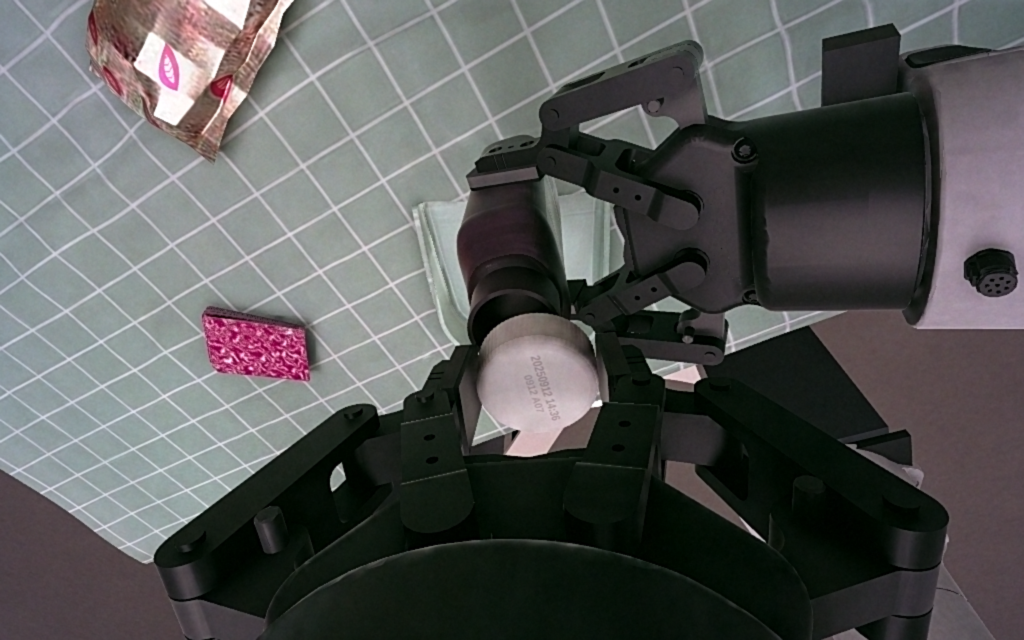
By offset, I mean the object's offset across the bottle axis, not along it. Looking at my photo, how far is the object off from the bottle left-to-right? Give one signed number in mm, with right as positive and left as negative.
+8 mm
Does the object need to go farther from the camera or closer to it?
Closer to the camera, by 6 mm.
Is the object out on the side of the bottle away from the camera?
Yes
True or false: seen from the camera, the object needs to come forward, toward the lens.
True
